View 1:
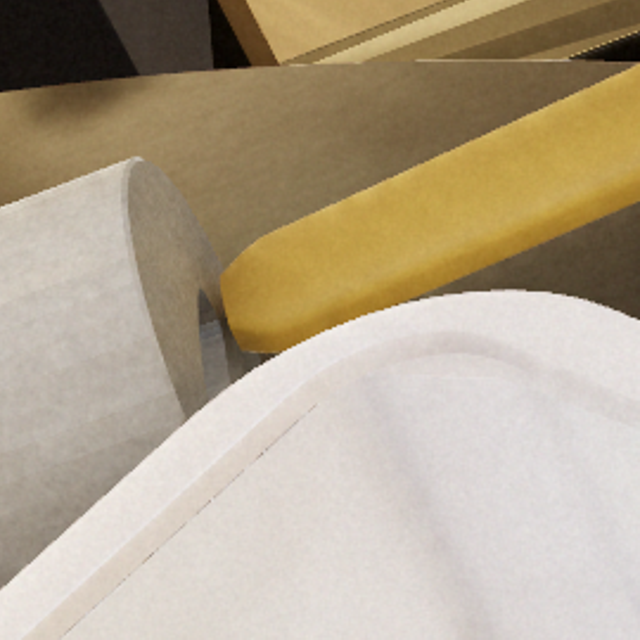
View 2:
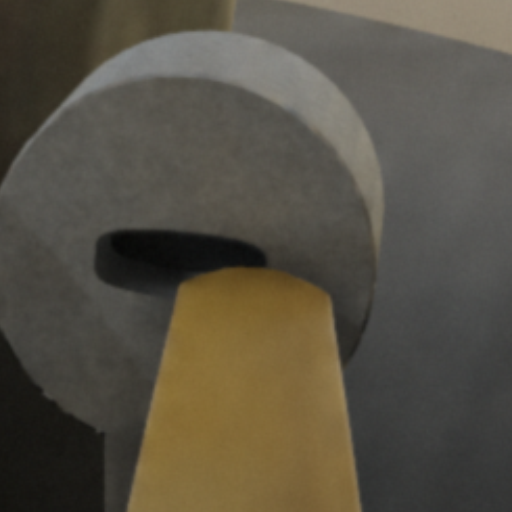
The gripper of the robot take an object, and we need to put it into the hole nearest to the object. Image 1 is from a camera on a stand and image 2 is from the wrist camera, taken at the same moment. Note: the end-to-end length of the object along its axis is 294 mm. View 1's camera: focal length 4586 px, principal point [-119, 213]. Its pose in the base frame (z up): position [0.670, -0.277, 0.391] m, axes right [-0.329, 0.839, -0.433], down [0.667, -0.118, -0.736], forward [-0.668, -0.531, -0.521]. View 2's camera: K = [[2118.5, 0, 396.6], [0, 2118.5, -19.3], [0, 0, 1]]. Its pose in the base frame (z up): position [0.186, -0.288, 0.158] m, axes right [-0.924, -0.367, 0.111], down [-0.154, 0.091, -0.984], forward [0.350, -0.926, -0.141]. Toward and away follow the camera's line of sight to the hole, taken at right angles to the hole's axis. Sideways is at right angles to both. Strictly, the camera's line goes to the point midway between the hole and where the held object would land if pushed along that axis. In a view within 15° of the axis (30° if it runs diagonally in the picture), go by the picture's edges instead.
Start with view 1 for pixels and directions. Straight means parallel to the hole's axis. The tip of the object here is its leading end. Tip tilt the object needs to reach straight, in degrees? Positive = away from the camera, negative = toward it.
+3°

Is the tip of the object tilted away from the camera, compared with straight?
No

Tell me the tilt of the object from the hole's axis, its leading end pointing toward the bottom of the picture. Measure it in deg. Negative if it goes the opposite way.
2

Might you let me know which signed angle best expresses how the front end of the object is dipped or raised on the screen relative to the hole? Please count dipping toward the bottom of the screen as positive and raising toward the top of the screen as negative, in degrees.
+2°

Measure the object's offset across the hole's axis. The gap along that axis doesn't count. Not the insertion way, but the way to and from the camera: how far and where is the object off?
9.2 mm too far from the camera

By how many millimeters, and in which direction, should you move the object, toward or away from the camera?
9.2 mm toward the camera
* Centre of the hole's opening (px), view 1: [214, 361]
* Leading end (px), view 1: [231, 313]
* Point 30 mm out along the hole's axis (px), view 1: [451, 276]
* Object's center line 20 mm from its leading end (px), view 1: [384, 250]
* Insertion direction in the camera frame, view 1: [-0.90, 0.34, 0.27]
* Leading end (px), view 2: [254, 289]
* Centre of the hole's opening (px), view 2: [180, 265]
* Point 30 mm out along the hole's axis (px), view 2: [148, 334]
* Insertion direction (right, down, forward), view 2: [0.02, -0.14, 0.99]
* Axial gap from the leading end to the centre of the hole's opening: 1.9 mm
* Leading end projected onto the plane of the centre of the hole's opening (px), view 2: [255, 285]
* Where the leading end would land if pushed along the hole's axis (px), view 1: [216, 318]
